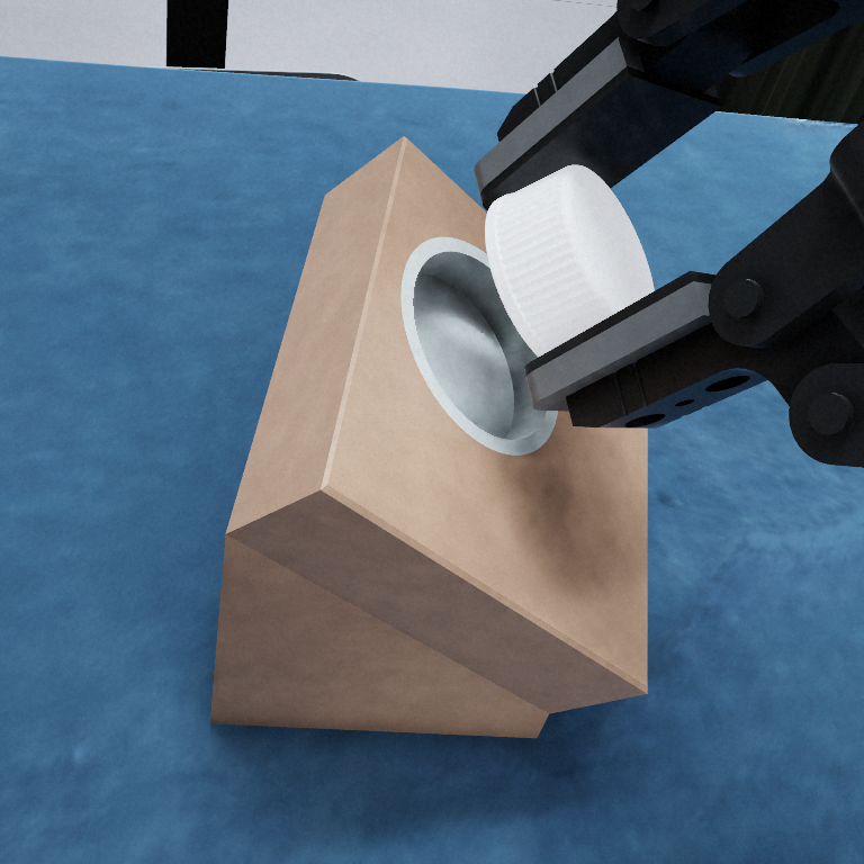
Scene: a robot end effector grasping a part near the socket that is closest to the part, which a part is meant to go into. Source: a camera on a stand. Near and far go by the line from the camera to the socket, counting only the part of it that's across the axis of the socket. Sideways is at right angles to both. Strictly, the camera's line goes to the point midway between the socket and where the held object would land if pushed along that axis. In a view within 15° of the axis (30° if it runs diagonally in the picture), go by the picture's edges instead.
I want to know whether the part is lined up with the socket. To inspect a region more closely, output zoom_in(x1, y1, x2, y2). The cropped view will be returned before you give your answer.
zoom_in(330, 80, 730, 480)
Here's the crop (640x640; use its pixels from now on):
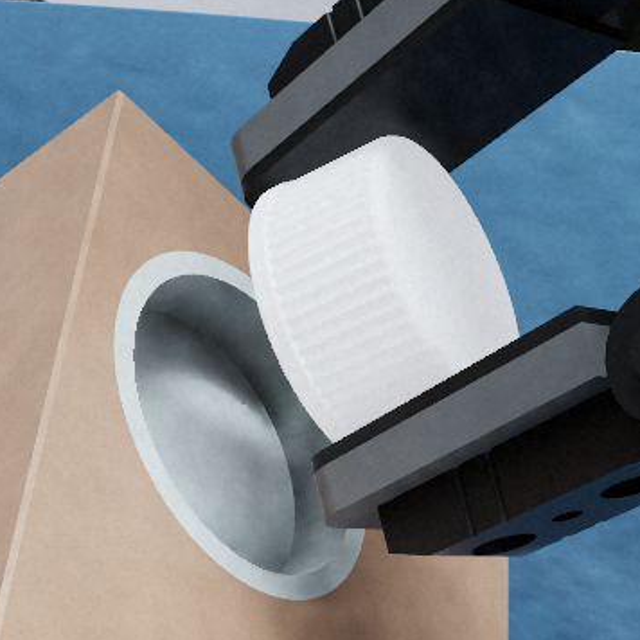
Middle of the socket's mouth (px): (249, 422)
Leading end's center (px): (332, 327)
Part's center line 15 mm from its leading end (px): (456, 271)
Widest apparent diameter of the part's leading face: 300 px
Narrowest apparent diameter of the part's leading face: 117 px
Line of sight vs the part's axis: 67°
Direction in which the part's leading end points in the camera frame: [-0.79, 0.31, 0.52]
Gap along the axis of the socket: 15.8 mm
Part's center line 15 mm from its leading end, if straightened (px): (447, 264)
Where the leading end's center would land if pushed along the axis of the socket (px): (223, 387)

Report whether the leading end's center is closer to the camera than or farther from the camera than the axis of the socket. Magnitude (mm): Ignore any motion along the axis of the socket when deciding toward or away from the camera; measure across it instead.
Closer, 1.5 mm

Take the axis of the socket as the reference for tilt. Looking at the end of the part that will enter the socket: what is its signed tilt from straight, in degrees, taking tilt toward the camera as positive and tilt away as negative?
6°

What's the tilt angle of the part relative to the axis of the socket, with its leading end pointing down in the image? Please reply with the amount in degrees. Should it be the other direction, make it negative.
-4

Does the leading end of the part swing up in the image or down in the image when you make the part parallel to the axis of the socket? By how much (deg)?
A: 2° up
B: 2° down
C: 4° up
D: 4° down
D

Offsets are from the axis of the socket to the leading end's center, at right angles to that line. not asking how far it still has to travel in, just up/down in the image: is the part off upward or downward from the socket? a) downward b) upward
b

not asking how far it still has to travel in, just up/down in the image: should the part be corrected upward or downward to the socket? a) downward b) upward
a
